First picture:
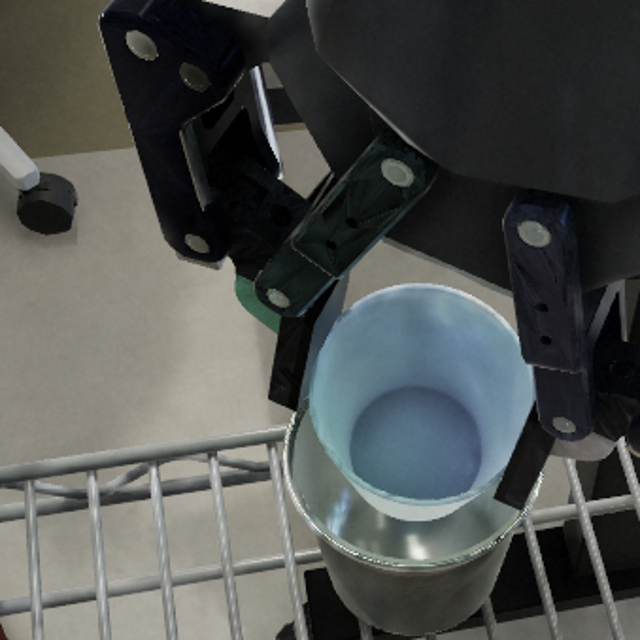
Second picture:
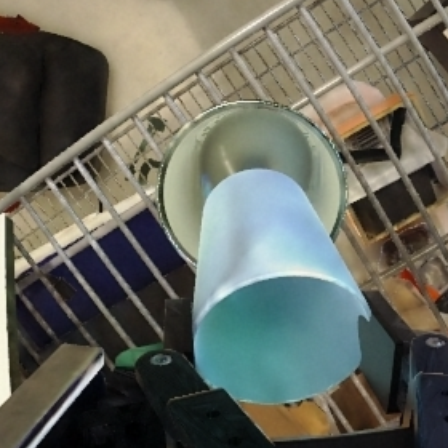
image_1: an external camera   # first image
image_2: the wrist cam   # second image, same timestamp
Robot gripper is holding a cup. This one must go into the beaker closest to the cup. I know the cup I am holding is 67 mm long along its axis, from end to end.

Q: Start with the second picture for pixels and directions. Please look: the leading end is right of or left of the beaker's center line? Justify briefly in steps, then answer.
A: Leading end at [255, 214], beaker at [251, 197]
Gap along the axis ≈ 7.6 mm
Pushed straight in, it lands at [256, 208]
Its miss has a component of 6.5 px right
Scale that way ≈ 2.61 px/mm
Offset = 6.5 / 2.61 = 2.5 mm
=> right
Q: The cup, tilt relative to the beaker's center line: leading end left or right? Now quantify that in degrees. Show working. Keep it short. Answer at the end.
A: Leading end at [255, 214]
50 mm back along its center line: [275, 303]
If it were straight, that would be at [251, 263]
The difference has a component of 29.5 px right
At about 3.39 px/mm, that's 29.5 / 3.39 = 8.7 mm
Its rear end leans asin(8.7 / 50) = 10° that way, so its leading end points left
=> left, 10 deg
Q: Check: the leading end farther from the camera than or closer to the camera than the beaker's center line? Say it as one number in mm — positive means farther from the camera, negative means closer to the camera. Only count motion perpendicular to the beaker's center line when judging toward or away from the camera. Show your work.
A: The second picture: leading end at [255, 214], beaker at [251, 197]
The first picture: leading end at [416, 451], beaker at [415, 450]
Let g be the gap along the axis, d the offset away from the second picture's camera, and s the offset to the right in the second picture
s ≈ 2.5 mm
In the second picture it looks 6.0 mm out along the axis: 0.26 g + 0.97 d - 0.02 s = 6.0
In the first picture it looks -0.2 mm out along the axis: 0.52 g - 0.76 d - 0.4 s = -0.2
Solving: g = 7.7 mm, d = 4.2 mm
=> 4.2
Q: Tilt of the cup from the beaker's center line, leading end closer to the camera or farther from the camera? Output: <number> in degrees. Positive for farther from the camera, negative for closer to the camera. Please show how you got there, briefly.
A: If it were straight, the cup would be seen about 17° from end-on
It's seen about 33° from end-on
Its rear end leans 33 - 17 = 16° farther from the camera, so its leading end points closer to the camera
=> -16
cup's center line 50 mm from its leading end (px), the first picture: [423, 405]
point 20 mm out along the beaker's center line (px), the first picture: [415, 413]
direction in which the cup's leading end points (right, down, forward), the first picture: [-0.14, 0.21, 0.97]
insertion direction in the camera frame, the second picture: [0.12, -0.30, 0.95]
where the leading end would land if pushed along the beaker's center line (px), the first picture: [415, 465]
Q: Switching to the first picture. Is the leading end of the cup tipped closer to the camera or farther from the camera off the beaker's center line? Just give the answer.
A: farther
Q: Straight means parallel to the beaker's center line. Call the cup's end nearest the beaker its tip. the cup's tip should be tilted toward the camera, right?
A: yes
